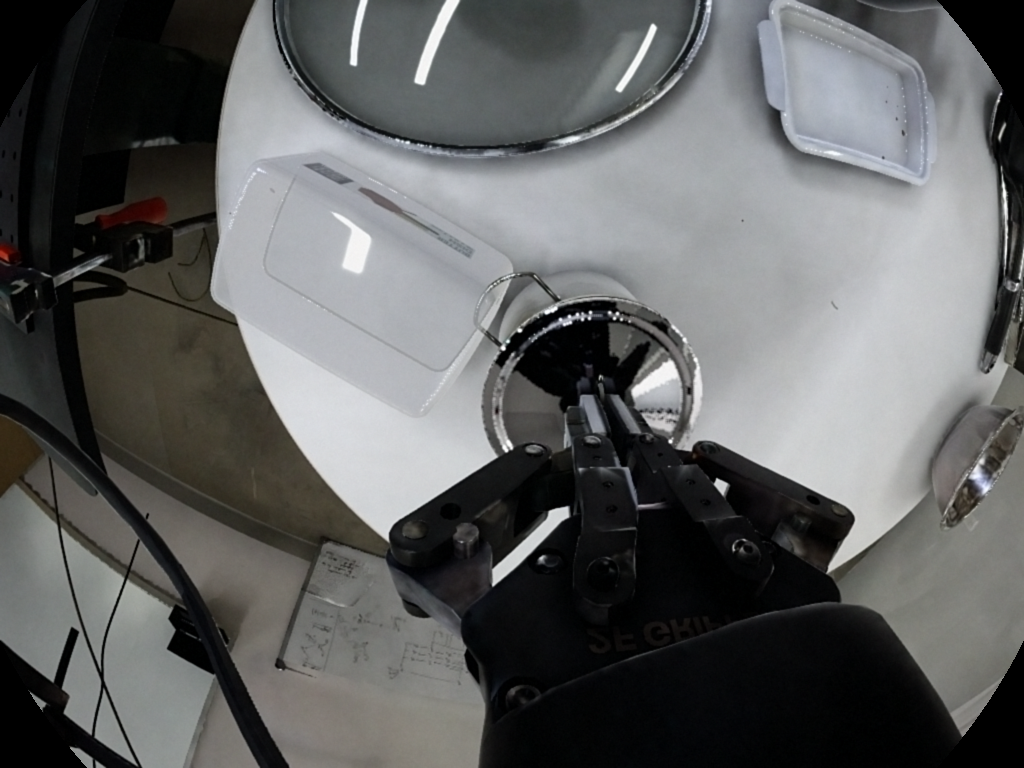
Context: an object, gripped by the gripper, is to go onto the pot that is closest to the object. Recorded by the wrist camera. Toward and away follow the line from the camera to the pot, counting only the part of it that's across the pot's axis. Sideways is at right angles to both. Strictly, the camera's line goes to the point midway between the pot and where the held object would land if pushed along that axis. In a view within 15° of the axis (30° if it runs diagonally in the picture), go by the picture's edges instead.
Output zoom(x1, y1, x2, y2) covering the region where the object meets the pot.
zoom(330, 160, 740, 570)
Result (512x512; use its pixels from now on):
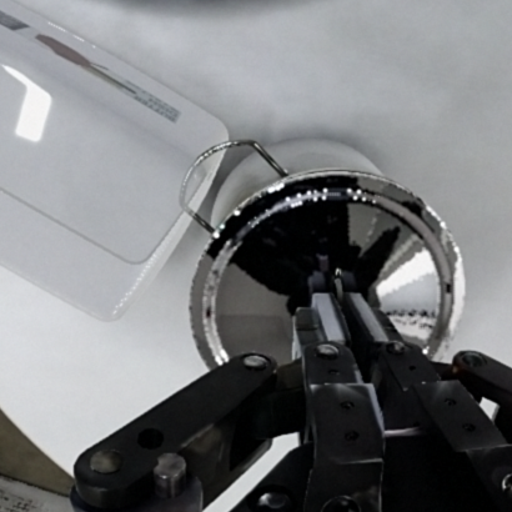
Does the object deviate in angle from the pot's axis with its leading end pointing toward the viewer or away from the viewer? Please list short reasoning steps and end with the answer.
Leading end at (331, 310)
10 mm back along its center line: (335, 325)
If it were straight, that would be at (336, 326)
The difference has a component of 1.8 px toward the viewer
At about 2.39 px/mm, that's 1.8 / 2.39 = 0.8 mm
Its rear end leans asin(0.8 / 10) = 5° that way, so its leading end points away from the viewer
Answer: Away
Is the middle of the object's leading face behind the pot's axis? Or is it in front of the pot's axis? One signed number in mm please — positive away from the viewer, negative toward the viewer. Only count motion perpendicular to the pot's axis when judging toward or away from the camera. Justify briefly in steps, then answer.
Leading end at (331, 310), pot at (328, 300)
Gap along the axis ≈ 5.8 mm
Pushed straight on, it lands at (328, 302)
Its miss has a component of 1.4 px away from the viewer
Scale that way ≈ 2.3 px/mm
Offset = 1.4 / 2.3 = 0.6 mm
Answer: 0.6
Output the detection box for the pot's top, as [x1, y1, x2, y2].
[193, 169, 454, 400]
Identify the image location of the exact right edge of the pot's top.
(453, 258)
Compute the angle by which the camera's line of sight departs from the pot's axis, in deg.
33 degrees
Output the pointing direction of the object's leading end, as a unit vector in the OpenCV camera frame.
[0.04, -0.42, 0.91]
